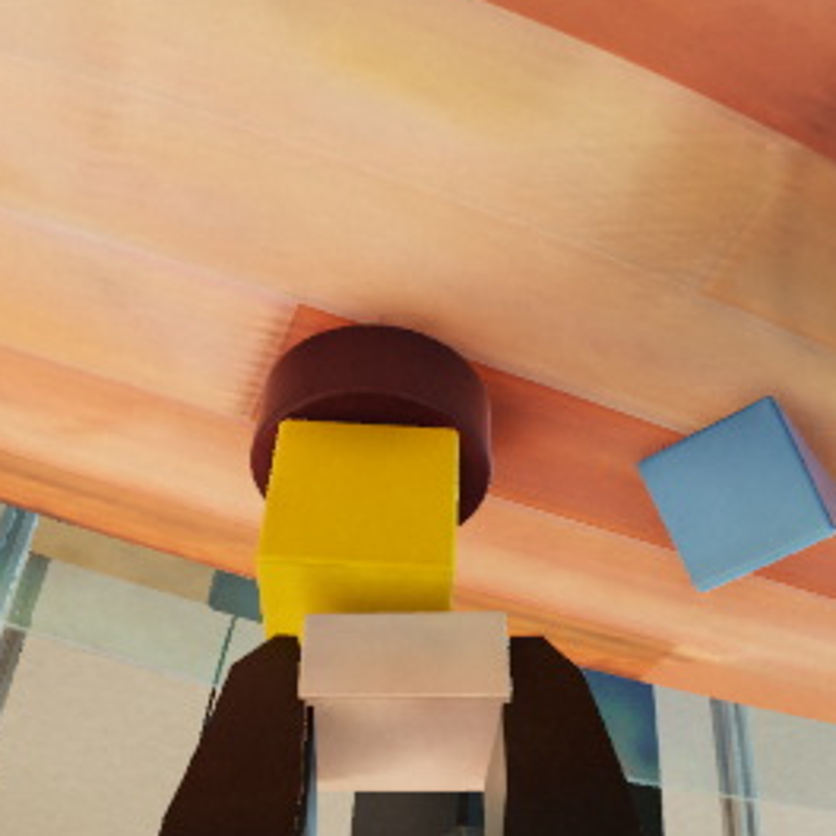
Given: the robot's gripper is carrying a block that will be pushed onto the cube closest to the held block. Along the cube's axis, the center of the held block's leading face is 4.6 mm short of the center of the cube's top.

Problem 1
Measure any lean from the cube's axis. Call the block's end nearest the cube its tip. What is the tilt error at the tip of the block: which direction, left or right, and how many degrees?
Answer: Left, 3°
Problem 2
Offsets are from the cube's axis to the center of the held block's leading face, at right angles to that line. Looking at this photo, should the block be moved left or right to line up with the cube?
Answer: It should be moved left.
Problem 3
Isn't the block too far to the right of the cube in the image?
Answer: Yes
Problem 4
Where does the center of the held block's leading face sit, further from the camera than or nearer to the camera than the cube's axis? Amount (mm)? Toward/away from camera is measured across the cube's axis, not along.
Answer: 4 mm further
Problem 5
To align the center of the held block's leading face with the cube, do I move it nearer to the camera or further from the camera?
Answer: nearer
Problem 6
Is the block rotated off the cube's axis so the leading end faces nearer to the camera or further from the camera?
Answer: further
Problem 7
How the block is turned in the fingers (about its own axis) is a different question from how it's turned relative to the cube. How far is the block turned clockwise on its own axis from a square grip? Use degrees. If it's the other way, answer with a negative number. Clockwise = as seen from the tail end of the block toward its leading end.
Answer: -2
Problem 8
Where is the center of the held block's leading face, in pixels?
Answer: x=404, y=666
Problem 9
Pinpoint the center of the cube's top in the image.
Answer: x=354, y=621
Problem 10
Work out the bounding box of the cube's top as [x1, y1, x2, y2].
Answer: [252, 558, 457, 675]
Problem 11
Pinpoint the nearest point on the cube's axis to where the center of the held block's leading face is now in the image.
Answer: x=351, y=647
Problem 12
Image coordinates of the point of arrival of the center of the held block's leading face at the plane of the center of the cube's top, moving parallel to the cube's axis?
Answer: x=406, y=641
